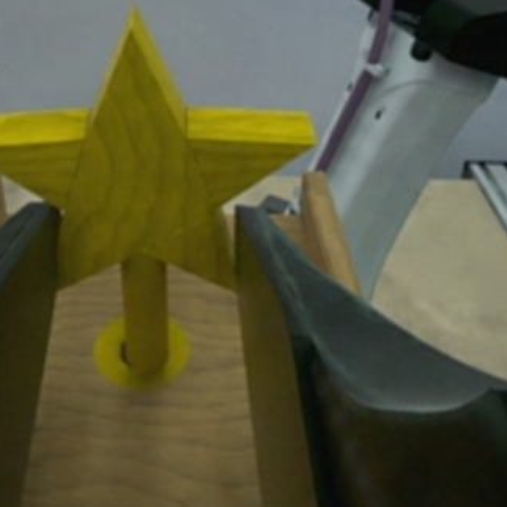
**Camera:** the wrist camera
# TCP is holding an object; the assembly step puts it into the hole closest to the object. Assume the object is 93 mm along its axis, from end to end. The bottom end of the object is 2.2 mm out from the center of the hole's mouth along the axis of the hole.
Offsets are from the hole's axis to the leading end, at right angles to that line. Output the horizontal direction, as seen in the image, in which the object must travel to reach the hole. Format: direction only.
left
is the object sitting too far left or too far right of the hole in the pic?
too far right
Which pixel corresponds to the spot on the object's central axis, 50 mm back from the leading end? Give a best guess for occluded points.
(140,200)
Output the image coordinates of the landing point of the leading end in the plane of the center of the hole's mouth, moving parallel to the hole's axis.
(148,367)
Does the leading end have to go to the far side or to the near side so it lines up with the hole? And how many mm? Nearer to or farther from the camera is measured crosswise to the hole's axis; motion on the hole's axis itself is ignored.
Far side, 6.1 mm
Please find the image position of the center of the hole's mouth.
(141,348)
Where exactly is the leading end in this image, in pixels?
(148,361)
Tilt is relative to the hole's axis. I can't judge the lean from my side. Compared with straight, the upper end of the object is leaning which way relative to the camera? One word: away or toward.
toward
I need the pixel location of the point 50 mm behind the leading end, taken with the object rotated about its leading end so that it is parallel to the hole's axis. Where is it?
(141,189)
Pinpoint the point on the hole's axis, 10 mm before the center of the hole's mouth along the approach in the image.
(140,317)
